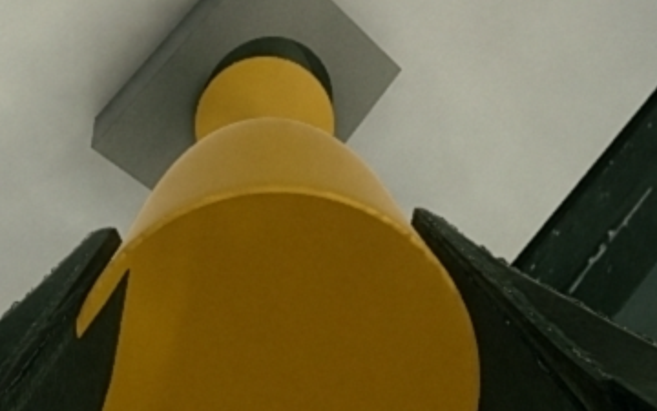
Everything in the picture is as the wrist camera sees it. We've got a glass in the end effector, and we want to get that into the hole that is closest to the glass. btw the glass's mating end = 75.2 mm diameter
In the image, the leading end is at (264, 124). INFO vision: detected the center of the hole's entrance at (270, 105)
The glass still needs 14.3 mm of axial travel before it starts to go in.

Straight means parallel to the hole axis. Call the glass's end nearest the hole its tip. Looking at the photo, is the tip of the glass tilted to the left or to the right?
To the right.

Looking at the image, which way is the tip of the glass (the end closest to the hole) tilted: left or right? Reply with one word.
right

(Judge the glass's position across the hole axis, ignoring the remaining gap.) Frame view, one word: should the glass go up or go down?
up

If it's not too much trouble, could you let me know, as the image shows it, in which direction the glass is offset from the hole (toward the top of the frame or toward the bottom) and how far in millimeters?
Toward the bottom of the frame, 6.2 mm

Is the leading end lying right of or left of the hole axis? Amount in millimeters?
Left, 7.6 mm

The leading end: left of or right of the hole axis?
Left

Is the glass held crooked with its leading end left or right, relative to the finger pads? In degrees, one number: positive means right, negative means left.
2
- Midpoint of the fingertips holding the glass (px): (263, 209)
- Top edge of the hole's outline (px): (270, 36)
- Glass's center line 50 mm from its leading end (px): (266, 160)
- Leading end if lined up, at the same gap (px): (278, 112)
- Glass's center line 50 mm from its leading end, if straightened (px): (298, 159)
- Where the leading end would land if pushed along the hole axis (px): (257, 117)
